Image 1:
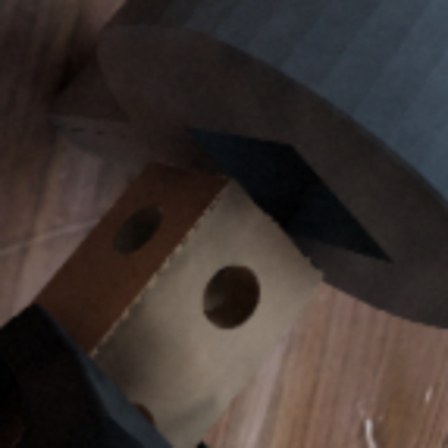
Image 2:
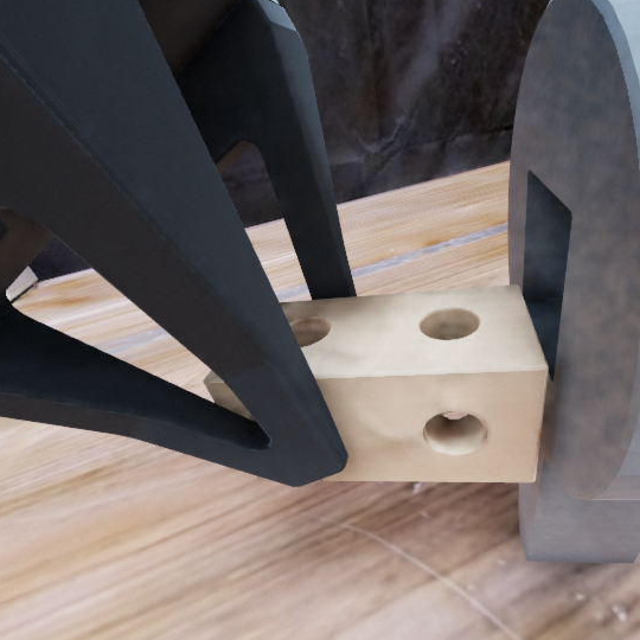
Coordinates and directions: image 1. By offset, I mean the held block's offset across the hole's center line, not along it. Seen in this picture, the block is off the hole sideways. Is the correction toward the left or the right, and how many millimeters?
Toward the right, 4.7 mm
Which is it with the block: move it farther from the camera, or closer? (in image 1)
Move it closer to the camera, 21.6 mm.
